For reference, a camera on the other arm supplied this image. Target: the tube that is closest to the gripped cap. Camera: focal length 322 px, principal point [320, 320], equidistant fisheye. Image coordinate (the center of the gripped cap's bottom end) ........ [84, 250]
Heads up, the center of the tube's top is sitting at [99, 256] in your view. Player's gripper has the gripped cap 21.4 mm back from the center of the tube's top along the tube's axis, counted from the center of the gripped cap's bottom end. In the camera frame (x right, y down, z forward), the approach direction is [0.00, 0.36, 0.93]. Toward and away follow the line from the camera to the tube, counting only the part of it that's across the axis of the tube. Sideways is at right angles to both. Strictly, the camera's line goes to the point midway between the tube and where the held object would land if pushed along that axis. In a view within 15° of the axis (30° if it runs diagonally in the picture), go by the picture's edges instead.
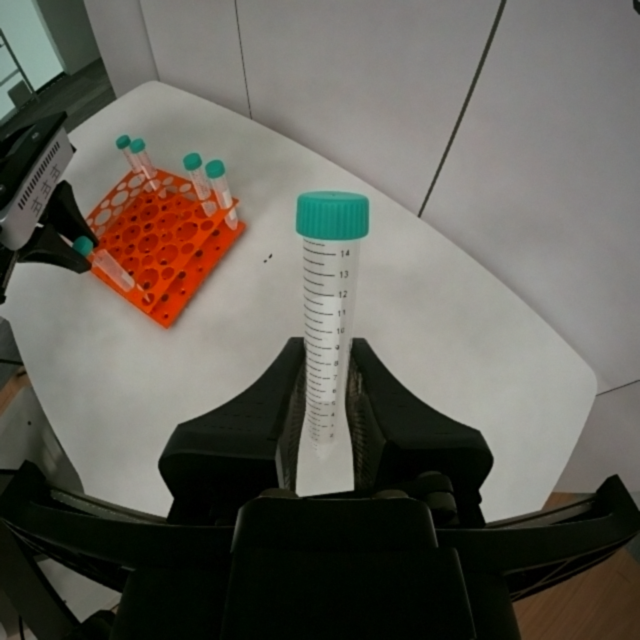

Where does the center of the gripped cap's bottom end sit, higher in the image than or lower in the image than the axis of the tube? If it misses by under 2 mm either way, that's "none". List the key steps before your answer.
Bottom at [84, 250], tube at [99, 256]
Gap along the axis ≈ 21.4 mm
Pushed straight on, it lands at [96, 261]
Its miss has a component of 6.6 px toward the bottom of the picture
Scale that way ≈ 1.0 px/mm
Offset = 6.6 / 1.0 = 6.6 mm
So: lower

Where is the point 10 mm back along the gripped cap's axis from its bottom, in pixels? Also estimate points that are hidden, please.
[79, 244]

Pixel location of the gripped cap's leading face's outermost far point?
[80, 246]

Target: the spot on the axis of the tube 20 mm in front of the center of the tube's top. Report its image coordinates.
[89, 245]

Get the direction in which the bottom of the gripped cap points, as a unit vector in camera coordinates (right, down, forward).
[0.02, 0.37, 0.93]

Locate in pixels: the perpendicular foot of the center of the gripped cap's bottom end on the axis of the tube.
[88, 244]

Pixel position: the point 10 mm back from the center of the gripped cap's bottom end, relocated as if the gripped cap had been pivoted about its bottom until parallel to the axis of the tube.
[79, 244]
